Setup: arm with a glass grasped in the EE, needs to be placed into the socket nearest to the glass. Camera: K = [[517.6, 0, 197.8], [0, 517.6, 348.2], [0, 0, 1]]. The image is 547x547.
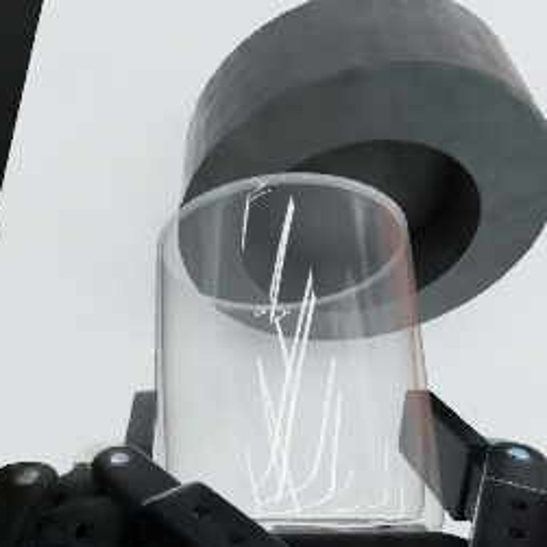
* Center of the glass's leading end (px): [278, 253]
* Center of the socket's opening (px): [354, 241]
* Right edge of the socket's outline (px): [479, 220]
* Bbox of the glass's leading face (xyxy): [156, 171, 406, 305]
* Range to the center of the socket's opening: 20.5 cm
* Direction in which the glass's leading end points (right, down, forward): [0.01, -0.94, 0.35]
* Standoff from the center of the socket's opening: 17.7 mm
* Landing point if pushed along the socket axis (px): [275, 216]
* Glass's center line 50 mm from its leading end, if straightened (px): [287, 382]
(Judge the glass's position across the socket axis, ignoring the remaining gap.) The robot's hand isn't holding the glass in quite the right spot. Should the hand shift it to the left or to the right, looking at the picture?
It should shift it to the right.
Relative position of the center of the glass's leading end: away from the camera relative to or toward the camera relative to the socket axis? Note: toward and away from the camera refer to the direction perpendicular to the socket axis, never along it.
Toward
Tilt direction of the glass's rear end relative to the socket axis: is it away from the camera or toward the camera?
Away
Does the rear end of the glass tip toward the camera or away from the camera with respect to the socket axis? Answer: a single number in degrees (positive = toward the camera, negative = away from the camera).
-13
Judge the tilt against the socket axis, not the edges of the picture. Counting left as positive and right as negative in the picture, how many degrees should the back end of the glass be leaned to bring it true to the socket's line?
-2°
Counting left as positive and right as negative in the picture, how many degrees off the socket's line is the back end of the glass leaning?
2°
